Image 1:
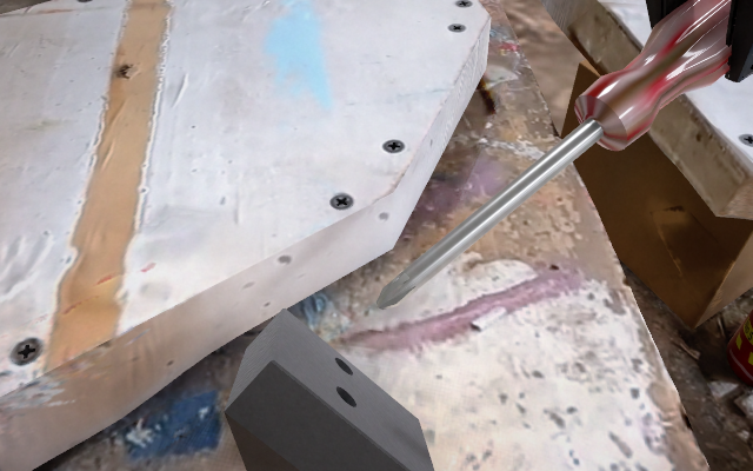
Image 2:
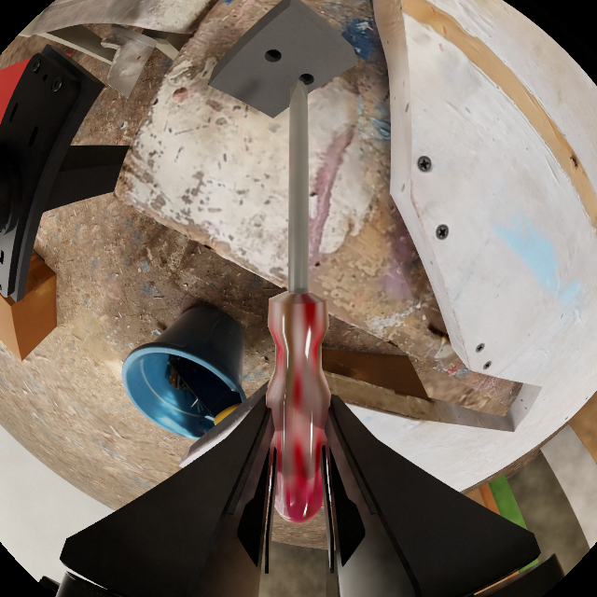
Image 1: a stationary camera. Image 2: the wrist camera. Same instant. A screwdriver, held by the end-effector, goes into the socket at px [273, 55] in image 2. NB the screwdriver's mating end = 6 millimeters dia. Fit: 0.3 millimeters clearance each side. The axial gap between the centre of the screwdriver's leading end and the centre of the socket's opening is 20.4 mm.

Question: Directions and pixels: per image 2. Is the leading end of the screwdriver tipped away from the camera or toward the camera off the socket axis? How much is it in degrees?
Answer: Toward, 14.5 degrees

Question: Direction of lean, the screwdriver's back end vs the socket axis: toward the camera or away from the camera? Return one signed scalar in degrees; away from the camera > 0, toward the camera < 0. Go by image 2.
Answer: 14.5

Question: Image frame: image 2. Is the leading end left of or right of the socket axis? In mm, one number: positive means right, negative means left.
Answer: 9.7

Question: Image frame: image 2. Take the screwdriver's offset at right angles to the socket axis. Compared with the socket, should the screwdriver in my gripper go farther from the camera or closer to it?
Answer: It should go farther from the camera.

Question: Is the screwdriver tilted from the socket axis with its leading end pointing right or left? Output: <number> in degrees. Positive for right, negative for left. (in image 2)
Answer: -0.5
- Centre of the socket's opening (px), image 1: (346,396)
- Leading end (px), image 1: (378,306)
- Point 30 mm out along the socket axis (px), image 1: (432,305)
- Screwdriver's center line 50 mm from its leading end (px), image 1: (531,180)
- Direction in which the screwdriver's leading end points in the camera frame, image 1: [-0.77, 0.62, -0.12]
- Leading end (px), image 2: (298,81)
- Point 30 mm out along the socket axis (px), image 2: (268,100)
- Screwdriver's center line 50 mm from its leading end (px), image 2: (298,218)
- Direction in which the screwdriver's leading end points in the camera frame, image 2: [0.00, -0.99, -0.14]
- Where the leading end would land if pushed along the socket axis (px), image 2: (298,53)
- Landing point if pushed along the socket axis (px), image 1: (322,367)
